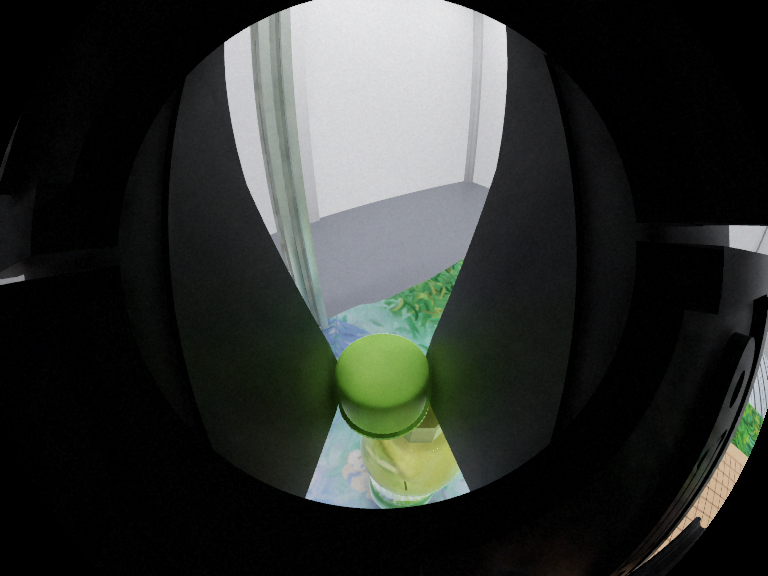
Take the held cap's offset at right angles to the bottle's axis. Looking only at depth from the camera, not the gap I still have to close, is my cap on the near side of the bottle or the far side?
It's on the near side.

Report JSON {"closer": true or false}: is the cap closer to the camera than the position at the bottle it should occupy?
{"closer": true}

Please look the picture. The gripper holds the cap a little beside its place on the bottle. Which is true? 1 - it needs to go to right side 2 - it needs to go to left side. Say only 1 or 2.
1

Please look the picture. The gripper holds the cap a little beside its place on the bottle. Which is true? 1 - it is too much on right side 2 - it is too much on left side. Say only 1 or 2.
2
